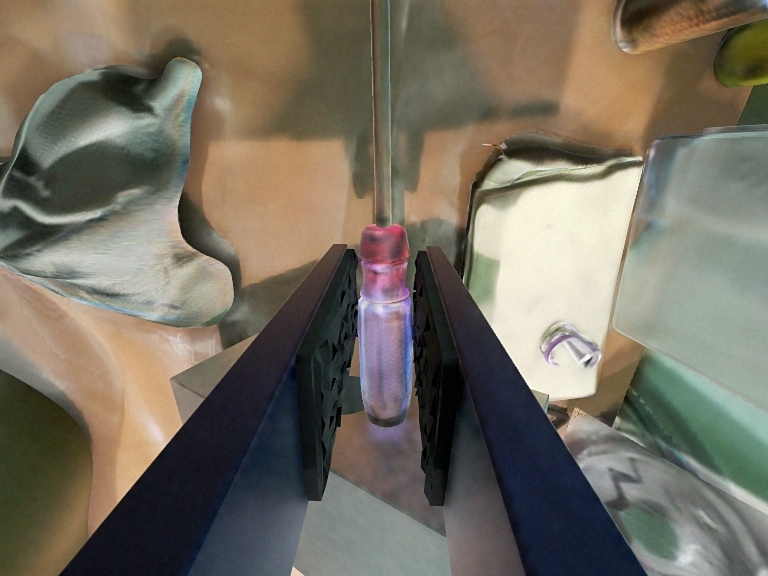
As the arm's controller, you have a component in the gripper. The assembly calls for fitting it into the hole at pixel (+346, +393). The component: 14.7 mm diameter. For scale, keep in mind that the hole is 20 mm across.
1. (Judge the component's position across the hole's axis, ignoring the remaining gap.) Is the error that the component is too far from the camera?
No
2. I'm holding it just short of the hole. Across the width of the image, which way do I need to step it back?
To the left.
